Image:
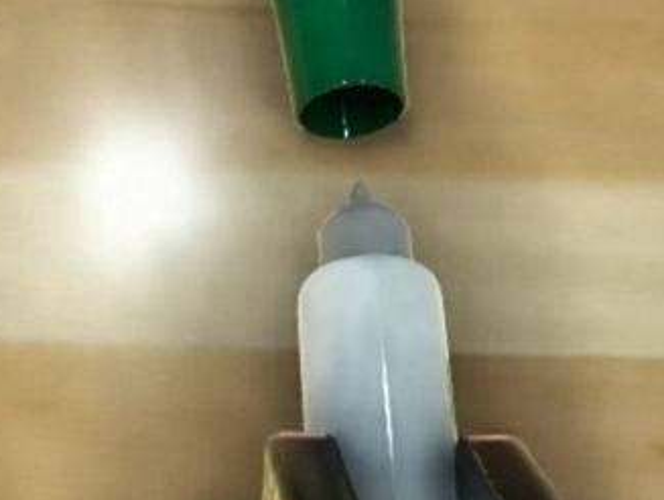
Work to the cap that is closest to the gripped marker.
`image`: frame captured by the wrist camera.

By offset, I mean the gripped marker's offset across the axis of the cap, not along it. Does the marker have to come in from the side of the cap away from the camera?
No

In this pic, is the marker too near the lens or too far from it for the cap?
Too near

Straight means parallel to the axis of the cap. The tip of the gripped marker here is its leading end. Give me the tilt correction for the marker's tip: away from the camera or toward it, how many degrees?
Toward the camera, 6°

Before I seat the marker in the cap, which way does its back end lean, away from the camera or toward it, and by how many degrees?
Toward the camera, by 6 degrees.

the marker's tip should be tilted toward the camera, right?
yes

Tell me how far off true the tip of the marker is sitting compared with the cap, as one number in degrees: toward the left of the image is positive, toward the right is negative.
-2°

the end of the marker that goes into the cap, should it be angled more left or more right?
left

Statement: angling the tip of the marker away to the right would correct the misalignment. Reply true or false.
false
